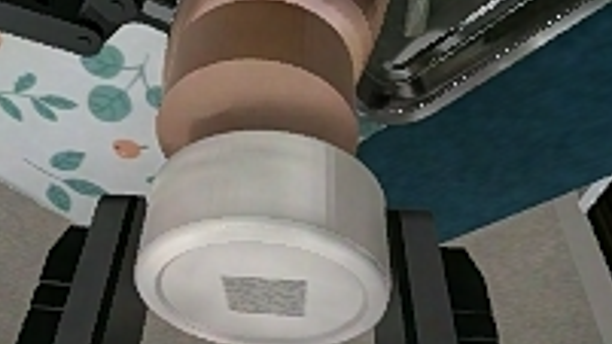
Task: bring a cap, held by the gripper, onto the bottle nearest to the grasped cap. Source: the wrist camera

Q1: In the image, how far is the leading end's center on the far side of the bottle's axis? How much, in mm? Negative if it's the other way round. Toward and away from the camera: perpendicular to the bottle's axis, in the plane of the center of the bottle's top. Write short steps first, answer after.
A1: Leading end at (265, 208), bottle at (255, 140)
Gap along the axis ≈ 9.3 mm
Pushed straight on, it lands at (268, 169)
Its miss has a component of 27.6 px away from the camera
Scale that way ≈ 3.67 px/mm
Offset = 27.6 / 3.67 = 7.5 mm
So: 7.5
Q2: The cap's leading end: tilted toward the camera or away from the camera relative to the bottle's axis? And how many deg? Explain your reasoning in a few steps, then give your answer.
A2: Leading end at (265, 208)
10 mm back along its center line: (262, 256)
If it were straight, that would be at (262, 255)
The difference has a component of 1.2 px away from the camera
At about 3.34 px/mm, that's 1.2 / 3.34 = 0.4 mm
Its back end leans asin(0.4 / 10) = 2° that way, so its leading end points toward the camera
So: Toward, 2 deg
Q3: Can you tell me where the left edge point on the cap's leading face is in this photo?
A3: (152, 198)
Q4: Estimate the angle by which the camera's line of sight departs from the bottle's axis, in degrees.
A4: 46 deg
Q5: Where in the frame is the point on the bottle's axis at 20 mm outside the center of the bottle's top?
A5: (246, 230)
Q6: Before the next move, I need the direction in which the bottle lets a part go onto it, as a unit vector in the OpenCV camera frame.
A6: [0.12, -0.71, 0.69]
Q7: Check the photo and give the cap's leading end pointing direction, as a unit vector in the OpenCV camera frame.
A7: [0.11, -0.74, 0.67]
